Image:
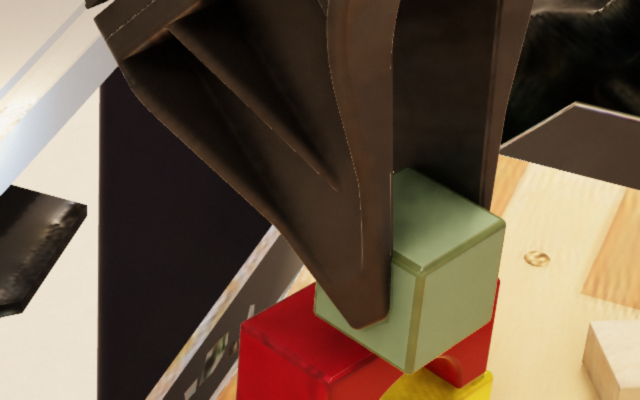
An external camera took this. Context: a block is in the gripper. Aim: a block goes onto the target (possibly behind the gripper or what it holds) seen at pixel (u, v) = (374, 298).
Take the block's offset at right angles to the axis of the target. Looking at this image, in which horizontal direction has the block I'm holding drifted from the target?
To the right.
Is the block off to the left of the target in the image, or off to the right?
It's off to the right.
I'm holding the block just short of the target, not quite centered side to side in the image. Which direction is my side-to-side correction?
Leftward.
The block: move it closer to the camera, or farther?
Farther
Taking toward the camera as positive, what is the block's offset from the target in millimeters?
16.6 mm
